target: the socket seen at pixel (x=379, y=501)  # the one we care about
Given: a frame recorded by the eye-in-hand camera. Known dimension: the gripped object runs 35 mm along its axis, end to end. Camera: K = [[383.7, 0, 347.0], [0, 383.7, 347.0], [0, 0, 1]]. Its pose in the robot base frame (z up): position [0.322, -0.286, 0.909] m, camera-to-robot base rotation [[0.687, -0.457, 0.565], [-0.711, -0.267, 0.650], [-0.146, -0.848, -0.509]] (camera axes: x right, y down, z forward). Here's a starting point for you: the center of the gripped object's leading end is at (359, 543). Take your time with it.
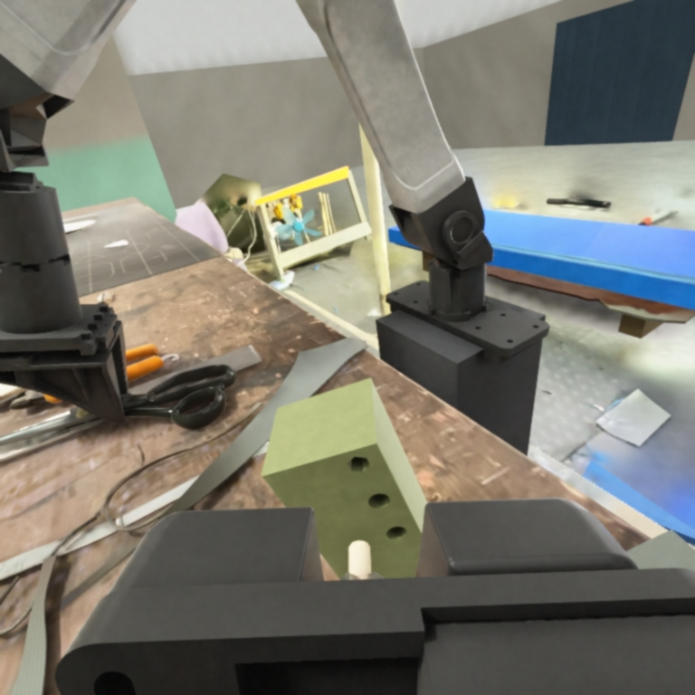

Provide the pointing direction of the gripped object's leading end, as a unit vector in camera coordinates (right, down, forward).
[0.00, -0.69, 0.73]
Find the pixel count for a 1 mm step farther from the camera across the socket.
1.6
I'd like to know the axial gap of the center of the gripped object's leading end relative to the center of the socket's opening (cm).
1.51 cm
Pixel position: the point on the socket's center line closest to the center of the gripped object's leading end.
(381, 534)
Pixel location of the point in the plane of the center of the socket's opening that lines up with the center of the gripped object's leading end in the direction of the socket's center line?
(358, 509)
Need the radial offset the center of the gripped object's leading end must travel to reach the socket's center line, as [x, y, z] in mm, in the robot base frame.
[6.4, -6.7, 4.1]
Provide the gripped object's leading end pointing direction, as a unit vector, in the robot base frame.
[0.73, 0.65, 0.21]
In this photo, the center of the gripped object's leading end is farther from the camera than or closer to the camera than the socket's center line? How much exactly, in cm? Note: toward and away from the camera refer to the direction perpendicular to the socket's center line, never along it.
farther, 0.49 cm
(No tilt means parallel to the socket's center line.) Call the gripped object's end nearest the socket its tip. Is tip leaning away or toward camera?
toward
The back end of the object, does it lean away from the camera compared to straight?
Yes
